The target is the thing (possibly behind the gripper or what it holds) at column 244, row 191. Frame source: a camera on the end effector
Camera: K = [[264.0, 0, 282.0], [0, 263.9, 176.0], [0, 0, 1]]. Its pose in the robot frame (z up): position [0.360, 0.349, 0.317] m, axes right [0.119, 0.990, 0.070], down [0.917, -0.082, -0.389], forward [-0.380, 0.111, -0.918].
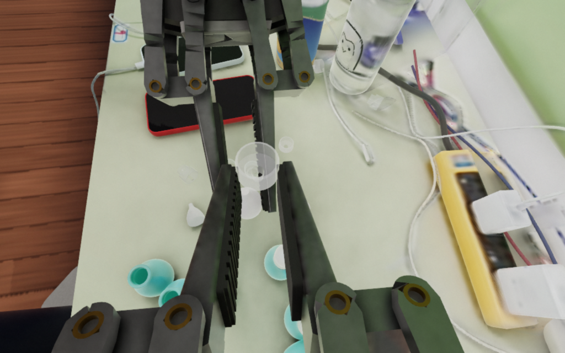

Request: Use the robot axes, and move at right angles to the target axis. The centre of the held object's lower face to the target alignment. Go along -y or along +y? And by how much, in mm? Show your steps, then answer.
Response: Move right ≈ -7.5 mm, along [-0.03, 1.00, 0.00]
Move farther from the camera ≈ 1.1 mm, along [-1.00, -0.03, 0.00]
y: -7.5 × 1.0 + 1.1 × -0.03 = -7.5 mm
Answer: 7.5 mm -y
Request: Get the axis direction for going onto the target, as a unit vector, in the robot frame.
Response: [0.00, 0.00, -1.00]
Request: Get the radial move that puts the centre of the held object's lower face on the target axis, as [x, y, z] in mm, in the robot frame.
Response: [-0.9, -7.5, 0.0]
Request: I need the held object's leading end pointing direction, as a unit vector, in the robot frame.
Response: [0.06, -0.01, -1.00]
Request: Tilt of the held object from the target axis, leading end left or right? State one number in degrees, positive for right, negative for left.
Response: -1
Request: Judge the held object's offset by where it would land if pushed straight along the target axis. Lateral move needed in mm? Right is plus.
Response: -7.5 mm
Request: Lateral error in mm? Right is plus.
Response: 7.5 mm
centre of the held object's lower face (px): [257, 177]
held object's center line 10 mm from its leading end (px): [257, 167]
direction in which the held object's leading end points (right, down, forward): [-0.07, 0.45, 0.89]
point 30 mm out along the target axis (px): [241, 169]
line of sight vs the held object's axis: 26°
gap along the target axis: 20.9 mm
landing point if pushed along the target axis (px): [258, 191]
